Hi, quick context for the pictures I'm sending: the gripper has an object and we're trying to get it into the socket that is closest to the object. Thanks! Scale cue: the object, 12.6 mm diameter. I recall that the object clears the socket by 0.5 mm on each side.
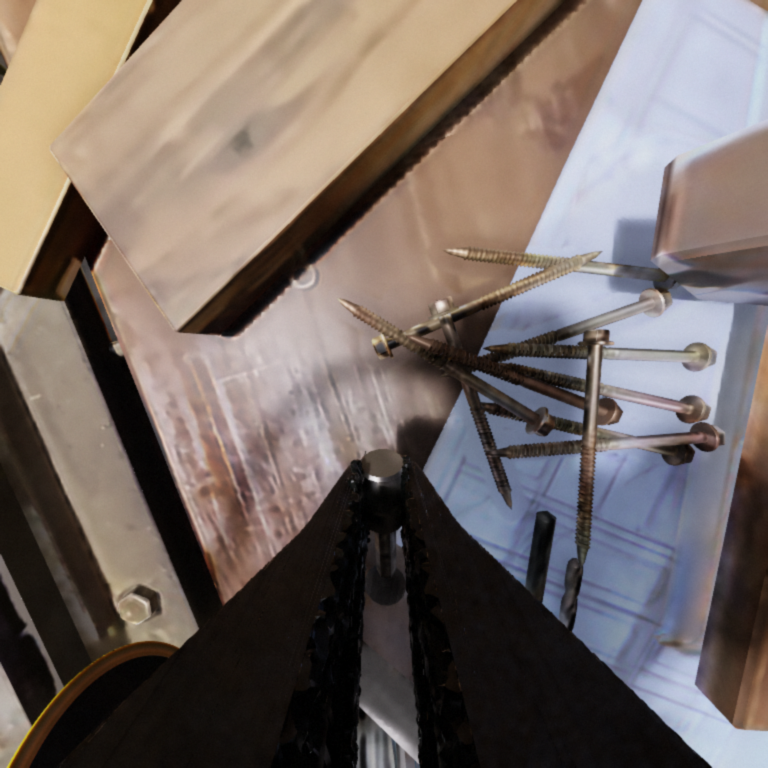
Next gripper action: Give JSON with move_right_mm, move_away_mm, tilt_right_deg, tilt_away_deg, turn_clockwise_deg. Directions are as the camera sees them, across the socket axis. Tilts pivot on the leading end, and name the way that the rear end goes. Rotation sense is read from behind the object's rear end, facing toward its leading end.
{"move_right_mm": 0.3, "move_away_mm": -3.3, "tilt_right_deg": 7, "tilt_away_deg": 1, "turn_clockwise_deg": 0}
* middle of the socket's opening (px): [385, 583]
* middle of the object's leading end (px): [386, 570]
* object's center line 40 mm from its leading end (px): [383, 481]
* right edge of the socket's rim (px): [406, 588]
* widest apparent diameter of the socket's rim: 43 px
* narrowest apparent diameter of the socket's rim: 40 px
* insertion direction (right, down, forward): [-0.10, 0.87, 0.49]
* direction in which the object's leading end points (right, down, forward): [0.03, 0.87, 0.48]
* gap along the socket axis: 2 mm
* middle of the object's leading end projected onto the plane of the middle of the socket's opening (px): [386, 573]
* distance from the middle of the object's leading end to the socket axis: 3 mm
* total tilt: 7 deg
